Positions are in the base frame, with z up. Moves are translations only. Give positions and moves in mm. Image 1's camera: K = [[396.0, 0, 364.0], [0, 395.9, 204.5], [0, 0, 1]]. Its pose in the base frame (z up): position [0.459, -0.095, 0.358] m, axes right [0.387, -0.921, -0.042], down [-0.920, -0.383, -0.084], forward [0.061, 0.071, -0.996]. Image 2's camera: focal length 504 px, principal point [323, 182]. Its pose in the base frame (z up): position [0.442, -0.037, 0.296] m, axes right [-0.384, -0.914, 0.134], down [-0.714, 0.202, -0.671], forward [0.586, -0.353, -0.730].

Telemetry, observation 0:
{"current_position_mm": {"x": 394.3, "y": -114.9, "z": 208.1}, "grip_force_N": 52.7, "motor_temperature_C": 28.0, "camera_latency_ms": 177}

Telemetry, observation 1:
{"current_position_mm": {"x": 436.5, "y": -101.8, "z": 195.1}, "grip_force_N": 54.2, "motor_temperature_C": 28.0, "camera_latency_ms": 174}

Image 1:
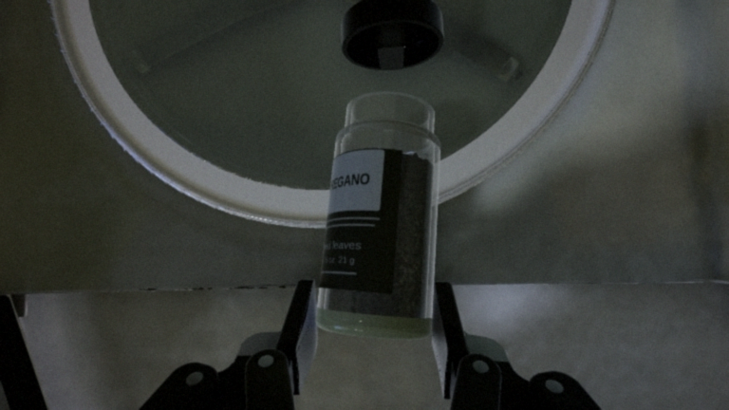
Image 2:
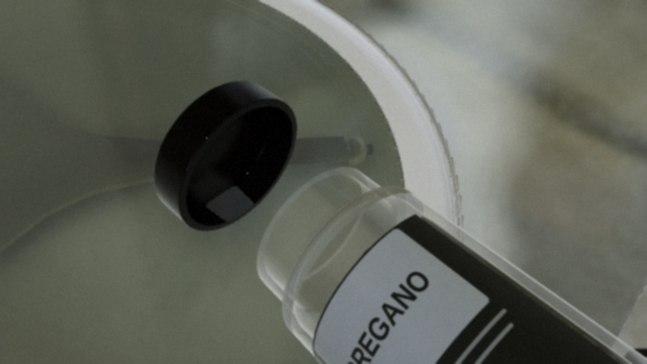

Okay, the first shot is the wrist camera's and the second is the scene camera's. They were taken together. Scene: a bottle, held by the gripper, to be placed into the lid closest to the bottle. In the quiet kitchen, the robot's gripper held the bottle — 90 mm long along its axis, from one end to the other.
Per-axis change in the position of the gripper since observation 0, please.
{"x": 42.2, "y": 13.1, "z": -13.0}
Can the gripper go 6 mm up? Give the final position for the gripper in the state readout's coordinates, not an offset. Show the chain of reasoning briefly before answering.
Now at {"x": 436.5, "y": -101.8, "z": 195.1}
Move by {"x": 0.0, "y": 0.0, "z": 6.0}
x: 436.5 + 0.0 = 436.5
y: -101.8 + 0.0 = -101.8
z: 195.1 + 6.0 = 201.1
Final answer: {"x": 436.5, "y": -101.8, "z": 201.1}
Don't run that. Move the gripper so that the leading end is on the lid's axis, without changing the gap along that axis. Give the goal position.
{"x": 437.5, "y": -104.1, "z": 192.8}
